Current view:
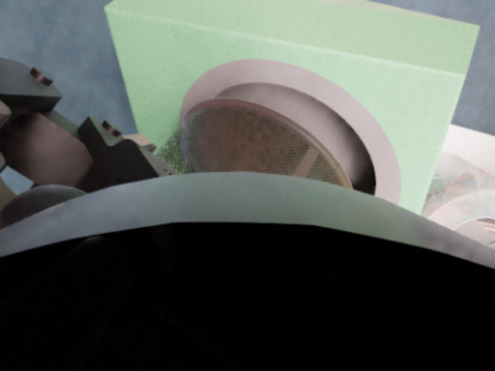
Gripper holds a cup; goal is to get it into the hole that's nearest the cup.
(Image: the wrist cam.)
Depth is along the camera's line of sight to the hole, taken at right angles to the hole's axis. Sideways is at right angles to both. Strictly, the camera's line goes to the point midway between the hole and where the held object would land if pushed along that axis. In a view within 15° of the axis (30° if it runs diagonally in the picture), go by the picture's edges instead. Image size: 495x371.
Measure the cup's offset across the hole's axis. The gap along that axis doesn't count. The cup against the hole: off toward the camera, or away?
toward the camera
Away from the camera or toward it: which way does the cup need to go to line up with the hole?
away
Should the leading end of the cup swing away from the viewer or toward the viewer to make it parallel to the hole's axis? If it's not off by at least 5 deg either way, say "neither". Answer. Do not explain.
away
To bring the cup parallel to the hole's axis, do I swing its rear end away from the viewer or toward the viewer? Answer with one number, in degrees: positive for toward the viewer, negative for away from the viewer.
7
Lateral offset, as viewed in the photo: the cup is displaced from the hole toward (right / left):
Left
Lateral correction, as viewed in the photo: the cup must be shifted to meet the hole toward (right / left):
Right
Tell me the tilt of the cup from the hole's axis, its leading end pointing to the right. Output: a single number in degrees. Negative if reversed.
2
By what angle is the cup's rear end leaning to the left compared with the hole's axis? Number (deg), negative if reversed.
2
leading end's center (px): [263, 177]
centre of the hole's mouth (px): [280, 167]
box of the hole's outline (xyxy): [197, 82, 375, 234]
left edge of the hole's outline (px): [200, 116]
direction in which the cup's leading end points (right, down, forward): [0.50, -0.69, 0.52]
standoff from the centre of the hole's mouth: 14 mm
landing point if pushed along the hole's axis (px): [276, 157]
